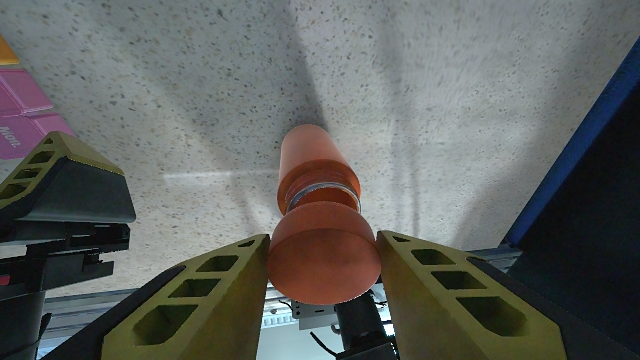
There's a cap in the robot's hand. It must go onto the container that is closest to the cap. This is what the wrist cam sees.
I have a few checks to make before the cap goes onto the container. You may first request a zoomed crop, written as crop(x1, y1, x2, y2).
crop(260, 140, 390, 270)
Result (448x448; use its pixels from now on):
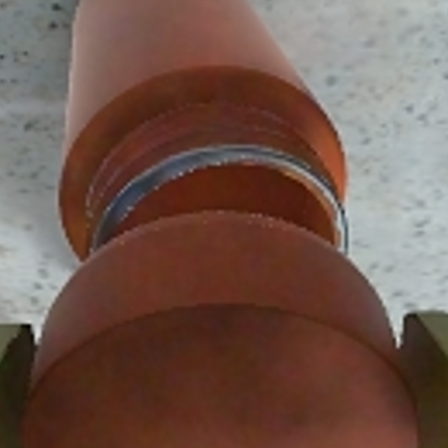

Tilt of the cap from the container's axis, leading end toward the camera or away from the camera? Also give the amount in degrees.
2.5° away

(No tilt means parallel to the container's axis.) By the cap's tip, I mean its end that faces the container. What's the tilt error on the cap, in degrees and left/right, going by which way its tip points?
6.9° right

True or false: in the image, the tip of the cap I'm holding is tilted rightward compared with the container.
True

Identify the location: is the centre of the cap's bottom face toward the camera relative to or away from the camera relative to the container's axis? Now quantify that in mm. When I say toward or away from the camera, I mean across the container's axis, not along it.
7.8 mm away

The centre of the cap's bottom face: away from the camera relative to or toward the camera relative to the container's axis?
away

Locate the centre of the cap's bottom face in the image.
(216, 347)

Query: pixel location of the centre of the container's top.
(223, 263)

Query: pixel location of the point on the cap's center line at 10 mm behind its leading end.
(218, 402)

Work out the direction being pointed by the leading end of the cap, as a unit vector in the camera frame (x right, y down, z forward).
[-0.02, -0.47, 0.88]

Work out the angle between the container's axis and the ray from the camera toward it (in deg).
41.0

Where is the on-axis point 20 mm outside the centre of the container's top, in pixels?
(248, 362)

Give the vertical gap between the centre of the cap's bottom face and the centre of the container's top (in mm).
9.2

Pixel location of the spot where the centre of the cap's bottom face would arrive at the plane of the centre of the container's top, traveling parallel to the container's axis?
(207, 305)

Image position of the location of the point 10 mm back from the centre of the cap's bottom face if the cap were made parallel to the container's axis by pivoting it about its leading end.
(227, 403)

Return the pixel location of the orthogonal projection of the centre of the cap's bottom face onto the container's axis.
(233, 304)
